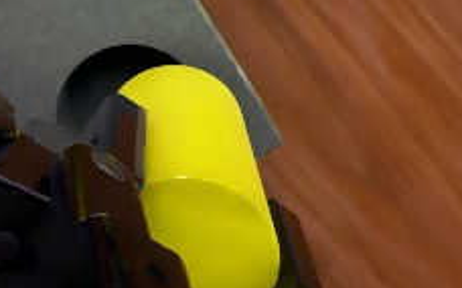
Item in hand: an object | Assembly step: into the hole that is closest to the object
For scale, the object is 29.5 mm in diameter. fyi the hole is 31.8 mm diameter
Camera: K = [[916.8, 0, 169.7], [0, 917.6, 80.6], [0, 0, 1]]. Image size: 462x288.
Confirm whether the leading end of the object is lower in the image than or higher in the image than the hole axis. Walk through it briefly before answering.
Leading end at [173, 131], hole at [130, 117]
Gap along the axis ≈ 2.9 mm
Pushed straight in, it lands at [173, 127]
Its miss has a component of 10.3 px down in the image
Scale that way ≈ 4.53 px/mm
Offset = 10.3 / 4.53 = 2.3 mm
So: Lower
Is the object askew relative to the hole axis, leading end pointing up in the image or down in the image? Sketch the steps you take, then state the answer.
Leading end at [173, 131]
50 mm back along its center line: [181, 241]
If it were straight, that would be at [184, 215]
The difference has a component of 25.9 px down in the image
At about 5.95 px/mm, that's 25.9 / 5.95 = 4.4 mm
Its back end leans asin(4.4 / 50) = 5° that way, so its leading end points up in the image
So: Up
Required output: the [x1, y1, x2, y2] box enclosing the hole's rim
[55, 44, 205, 188]
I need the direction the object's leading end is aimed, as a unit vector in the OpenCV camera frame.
[-0.02, -0.30, 0.95]
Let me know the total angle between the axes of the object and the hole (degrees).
5
